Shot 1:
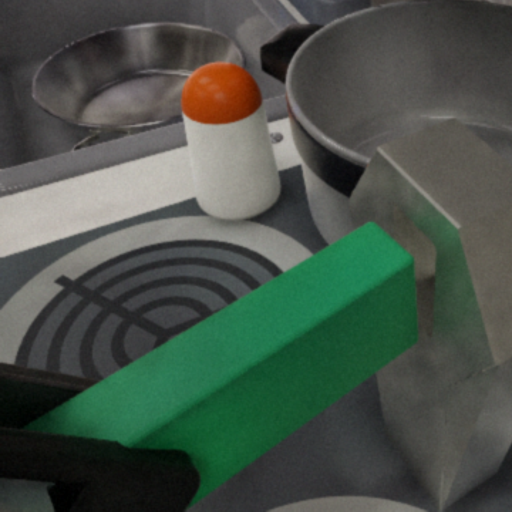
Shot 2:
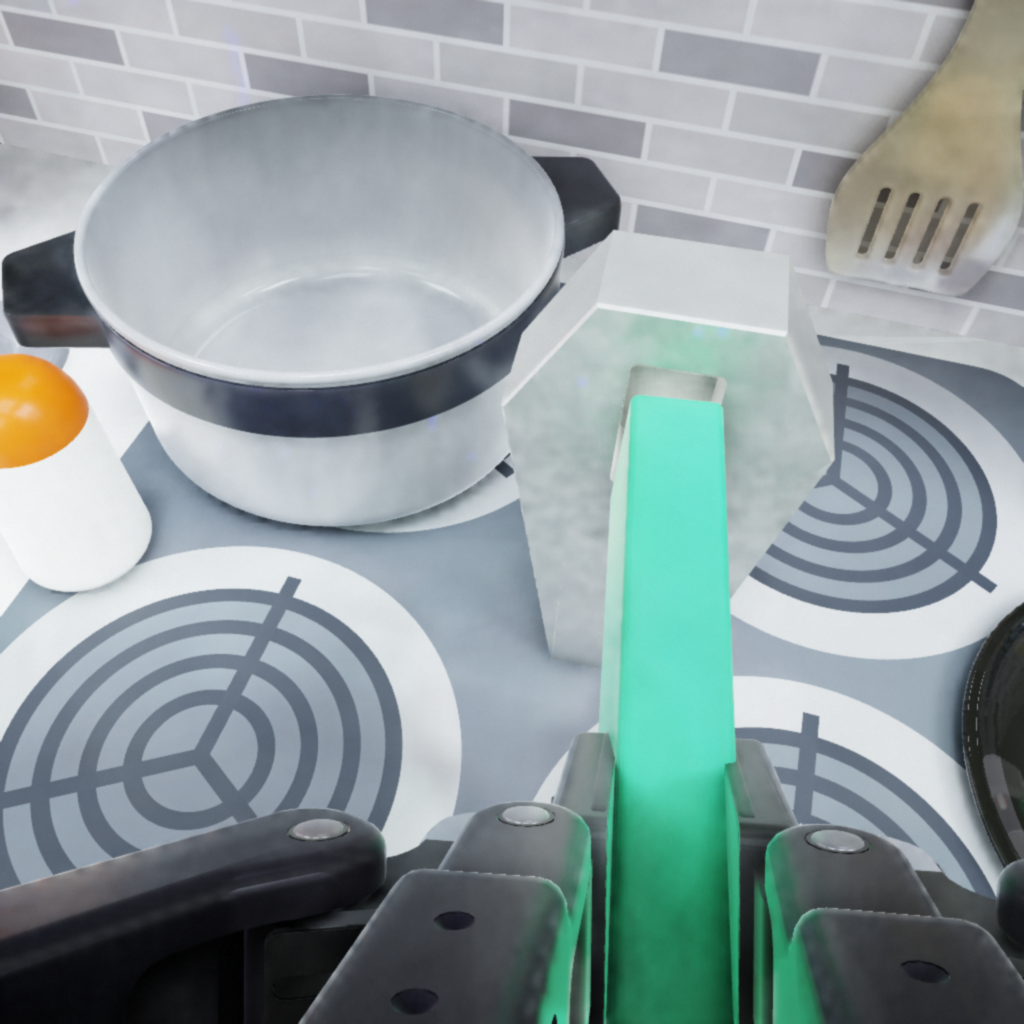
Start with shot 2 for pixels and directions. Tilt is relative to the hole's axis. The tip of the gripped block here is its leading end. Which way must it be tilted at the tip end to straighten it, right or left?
right
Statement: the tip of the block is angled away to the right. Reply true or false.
false
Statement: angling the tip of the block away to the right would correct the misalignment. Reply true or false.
true
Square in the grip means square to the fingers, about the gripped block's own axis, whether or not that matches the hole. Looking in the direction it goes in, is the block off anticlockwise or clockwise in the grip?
clockwise
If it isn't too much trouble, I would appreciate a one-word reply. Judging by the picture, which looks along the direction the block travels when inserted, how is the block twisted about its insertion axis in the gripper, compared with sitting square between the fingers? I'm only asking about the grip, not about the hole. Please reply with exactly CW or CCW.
CW
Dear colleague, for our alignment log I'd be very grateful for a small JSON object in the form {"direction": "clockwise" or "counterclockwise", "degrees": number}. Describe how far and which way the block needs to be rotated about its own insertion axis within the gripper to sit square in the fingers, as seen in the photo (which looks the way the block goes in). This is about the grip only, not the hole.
{"direction": "counterclockwise", "degrees": 9}
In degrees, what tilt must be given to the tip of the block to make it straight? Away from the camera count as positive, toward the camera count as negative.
+4°
